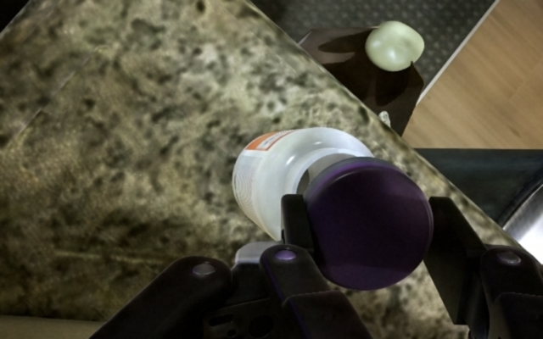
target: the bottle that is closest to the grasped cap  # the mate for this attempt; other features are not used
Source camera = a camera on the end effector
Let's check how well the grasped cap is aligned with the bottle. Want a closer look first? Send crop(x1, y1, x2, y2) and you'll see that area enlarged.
crop(220, 60, 460, 300)
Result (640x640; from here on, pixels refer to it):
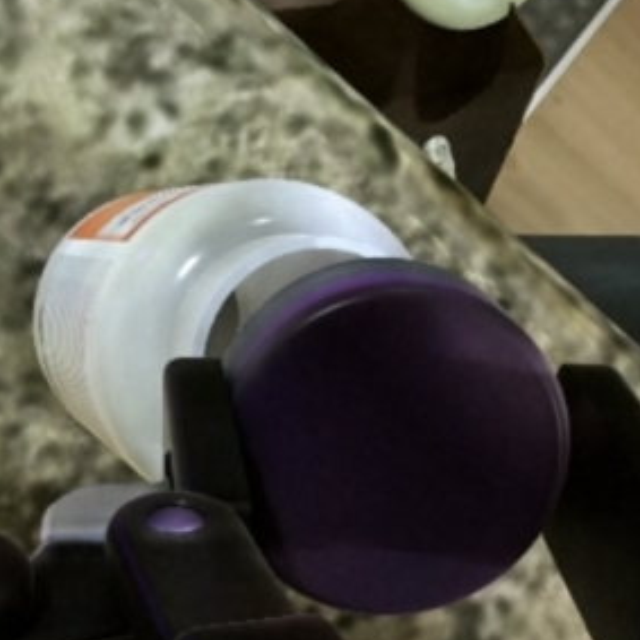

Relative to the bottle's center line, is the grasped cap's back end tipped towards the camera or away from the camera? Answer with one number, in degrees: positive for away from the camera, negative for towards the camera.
-5.3

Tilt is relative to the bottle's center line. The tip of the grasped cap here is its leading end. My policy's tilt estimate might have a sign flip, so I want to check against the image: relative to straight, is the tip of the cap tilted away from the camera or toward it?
The tip is tilted away from the camera.

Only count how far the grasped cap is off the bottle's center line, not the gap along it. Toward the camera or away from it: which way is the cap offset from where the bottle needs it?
Away

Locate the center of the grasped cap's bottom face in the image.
[373, 417]

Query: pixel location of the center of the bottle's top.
[320, 368]

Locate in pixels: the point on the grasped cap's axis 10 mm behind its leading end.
[390, 446]

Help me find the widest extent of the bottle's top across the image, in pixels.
266 px

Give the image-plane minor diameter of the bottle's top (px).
253 px

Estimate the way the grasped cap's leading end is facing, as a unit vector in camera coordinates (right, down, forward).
[-0.03, -0.24, 0.97]

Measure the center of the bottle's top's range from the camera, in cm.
18.9 cm

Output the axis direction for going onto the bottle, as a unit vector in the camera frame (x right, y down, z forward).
[-0.19, -0.04, 0.98]

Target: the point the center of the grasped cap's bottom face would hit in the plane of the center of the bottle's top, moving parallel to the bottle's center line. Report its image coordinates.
[336, 404]

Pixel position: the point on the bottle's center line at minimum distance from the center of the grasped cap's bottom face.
[356, 379]

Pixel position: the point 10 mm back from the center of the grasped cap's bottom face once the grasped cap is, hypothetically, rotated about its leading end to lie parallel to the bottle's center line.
[404, 428]
